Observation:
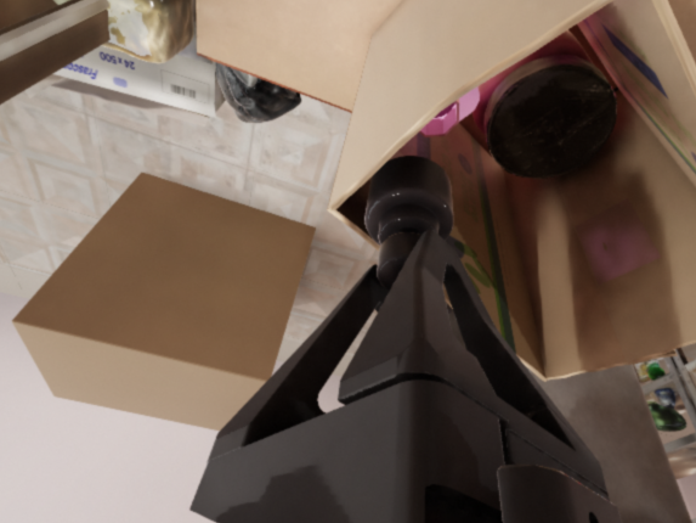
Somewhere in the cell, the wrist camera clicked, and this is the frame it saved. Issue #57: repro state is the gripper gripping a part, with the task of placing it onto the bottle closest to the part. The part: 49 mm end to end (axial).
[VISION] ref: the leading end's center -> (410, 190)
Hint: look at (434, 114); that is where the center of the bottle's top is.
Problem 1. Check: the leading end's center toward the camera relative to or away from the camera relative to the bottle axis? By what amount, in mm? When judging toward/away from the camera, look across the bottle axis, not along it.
Toward, 2.1 mm
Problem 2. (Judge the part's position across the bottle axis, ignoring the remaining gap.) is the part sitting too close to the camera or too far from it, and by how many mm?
too close to the camera, 2.1 mm
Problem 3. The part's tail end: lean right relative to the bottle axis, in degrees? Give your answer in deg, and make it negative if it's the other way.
1
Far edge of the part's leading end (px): (410, 221)
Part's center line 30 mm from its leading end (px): (408, 239)
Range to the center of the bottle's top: 23.9 cm
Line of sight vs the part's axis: 37°
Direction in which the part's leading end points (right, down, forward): [0.06, -0.71, 0.70]
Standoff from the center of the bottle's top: 72.6 mm
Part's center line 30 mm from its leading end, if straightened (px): (406, 239)
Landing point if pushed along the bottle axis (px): (415, 110)
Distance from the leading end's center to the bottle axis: 10.6 mm
